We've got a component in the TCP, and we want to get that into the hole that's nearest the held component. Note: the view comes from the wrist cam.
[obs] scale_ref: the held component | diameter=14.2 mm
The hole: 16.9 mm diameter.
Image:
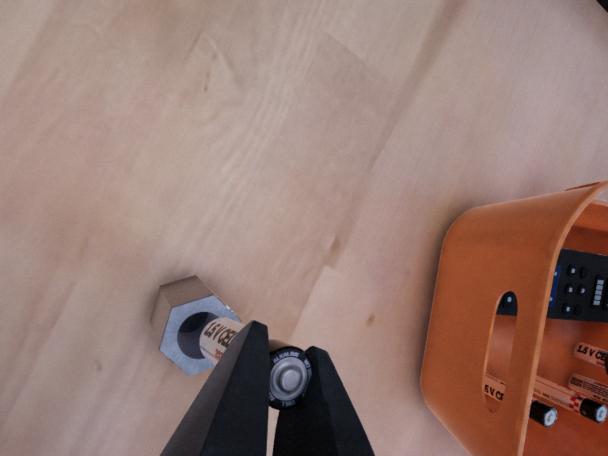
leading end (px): [220, 339]
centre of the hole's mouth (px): [201, 335]
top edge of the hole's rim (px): [201, 311]
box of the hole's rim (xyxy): [177, 311, 225, 359]
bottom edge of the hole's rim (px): [202, 358]
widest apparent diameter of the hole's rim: 51 px
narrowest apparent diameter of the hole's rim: 45 px
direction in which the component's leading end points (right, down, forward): [-0.47, 0.04, 0.88]
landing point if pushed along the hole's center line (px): [210, 324]
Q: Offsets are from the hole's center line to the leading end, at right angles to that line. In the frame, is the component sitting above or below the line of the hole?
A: Above
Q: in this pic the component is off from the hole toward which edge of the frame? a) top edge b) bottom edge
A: a
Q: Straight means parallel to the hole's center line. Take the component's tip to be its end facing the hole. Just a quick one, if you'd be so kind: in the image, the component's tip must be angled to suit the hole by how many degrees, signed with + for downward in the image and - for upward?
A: -8°
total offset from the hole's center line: 4.5 mm
